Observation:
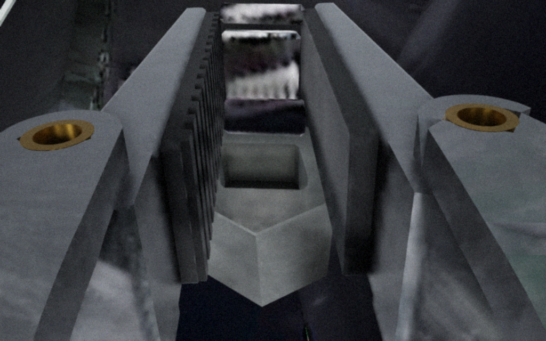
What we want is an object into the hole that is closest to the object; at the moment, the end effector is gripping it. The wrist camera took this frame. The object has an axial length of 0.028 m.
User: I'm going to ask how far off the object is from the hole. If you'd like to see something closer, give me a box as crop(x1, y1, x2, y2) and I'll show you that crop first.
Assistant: crop(110, 0, 370, 260)
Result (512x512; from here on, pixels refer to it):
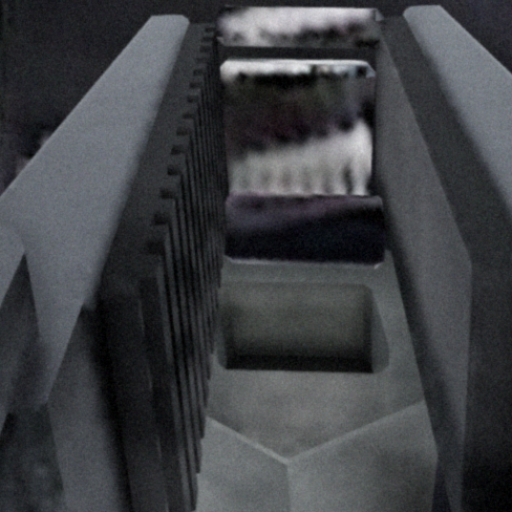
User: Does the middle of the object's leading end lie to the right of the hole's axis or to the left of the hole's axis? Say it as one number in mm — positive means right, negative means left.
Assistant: +1
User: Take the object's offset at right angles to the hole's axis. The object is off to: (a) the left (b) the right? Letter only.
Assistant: b
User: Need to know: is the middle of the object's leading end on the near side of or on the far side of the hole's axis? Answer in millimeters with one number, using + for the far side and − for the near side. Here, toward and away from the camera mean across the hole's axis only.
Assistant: 0
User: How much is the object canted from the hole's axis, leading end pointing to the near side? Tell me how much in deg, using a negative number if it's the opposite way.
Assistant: +23.3
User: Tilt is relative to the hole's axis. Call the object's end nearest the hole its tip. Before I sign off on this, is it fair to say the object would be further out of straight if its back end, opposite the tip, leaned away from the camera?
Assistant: Yes
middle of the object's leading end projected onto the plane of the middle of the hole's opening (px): (304, 325)
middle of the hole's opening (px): (299, 325)
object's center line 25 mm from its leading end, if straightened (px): (290, 74)
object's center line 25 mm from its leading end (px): (304, 37)
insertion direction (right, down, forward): [0.02, 0.66, 0.75]
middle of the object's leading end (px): (300, 256)
